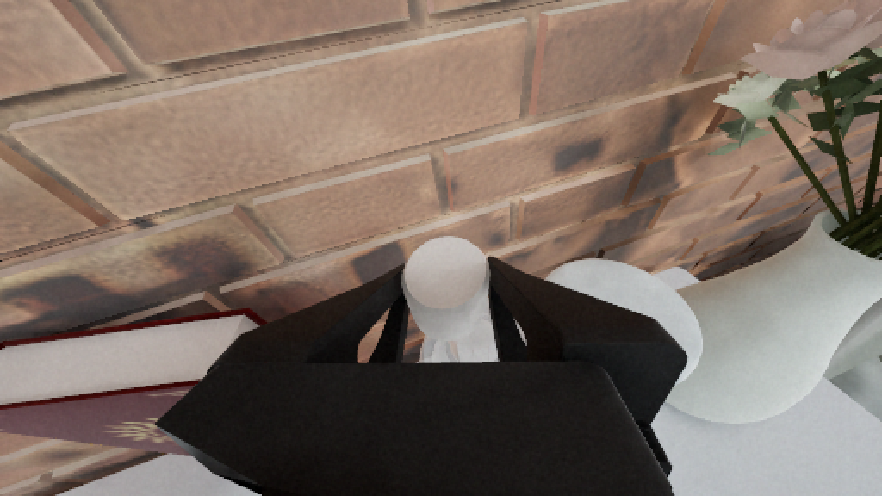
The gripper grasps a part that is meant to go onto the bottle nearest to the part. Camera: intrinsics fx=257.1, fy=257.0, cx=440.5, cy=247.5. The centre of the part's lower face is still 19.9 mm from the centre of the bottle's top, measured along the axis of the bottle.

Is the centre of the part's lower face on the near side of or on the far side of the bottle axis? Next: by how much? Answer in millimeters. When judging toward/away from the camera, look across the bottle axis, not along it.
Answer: 1 mm to the far side
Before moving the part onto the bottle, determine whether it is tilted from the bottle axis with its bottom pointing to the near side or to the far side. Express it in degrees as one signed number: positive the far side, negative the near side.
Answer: +6.5
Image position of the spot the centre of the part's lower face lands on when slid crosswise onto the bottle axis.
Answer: (471, 300)
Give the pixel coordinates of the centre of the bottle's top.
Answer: (473, 320)
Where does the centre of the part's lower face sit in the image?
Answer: (448, 302)
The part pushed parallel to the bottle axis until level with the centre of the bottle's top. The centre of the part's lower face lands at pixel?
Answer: (452, 321)
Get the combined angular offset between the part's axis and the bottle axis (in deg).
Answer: 6.8
